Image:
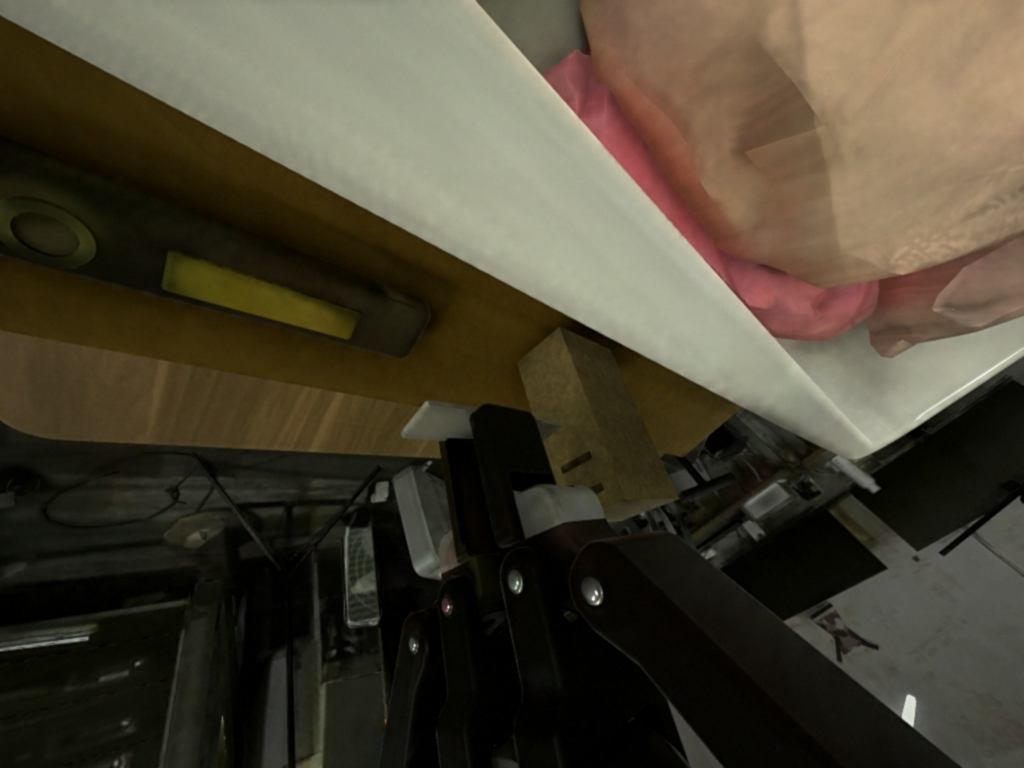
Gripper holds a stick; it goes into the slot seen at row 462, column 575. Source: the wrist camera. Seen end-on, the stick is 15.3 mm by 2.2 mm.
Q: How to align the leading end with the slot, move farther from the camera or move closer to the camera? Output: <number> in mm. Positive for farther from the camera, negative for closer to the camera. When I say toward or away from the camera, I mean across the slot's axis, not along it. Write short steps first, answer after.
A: Leading end at [550, 433], slot at [575, 462]
Gap along the axis ≈ 21.0 mm
Pushed straight in, it lands at [585, 438]
Its miss has a component of 7.0 px closer to the camera
Scale that way ≈ 2.01 px/mm
Offset = 7.0 / 2.01 = 3.5 mm
=> 3.5
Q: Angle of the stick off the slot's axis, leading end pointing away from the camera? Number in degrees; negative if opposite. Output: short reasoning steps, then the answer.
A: Leading end at [550, 433]
50 mm back along its center line: [432, 420]
If it were straight, that would be at [431, 413]
The difference has a component of 1.9 px closer to the camera
At about 1.85 px/mm, that's 1.9 / 1.85 = 1.0 mm
Its back end leans asin(1.0 / 50) = 1° that way, so its leading end points farther from the camera
=> 1
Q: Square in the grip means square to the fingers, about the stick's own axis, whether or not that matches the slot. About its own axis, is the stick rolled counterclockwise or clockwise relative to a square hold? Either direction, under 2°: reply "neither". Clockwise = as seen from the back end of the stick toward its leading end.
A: Counterclockwise
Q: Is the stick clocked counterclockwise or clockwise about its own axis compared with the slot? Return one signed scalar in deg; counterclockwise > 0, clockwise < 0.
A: 7
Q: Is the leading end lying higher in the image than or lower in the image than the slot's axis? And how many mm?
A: 10.0 mm higher
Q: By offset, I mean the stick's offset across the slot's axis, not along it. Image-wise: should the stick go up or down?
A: Down
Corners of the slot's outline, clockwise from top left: [560, 466], [589, 450], [592, 458], [562, 474]
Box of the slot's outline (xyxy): [560, 450, 592, 474]
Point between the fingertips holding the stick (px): [484, 425]
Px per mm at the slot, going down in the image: 2.5
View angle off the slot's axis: 38°
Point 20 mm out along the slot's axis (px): [542, 459]
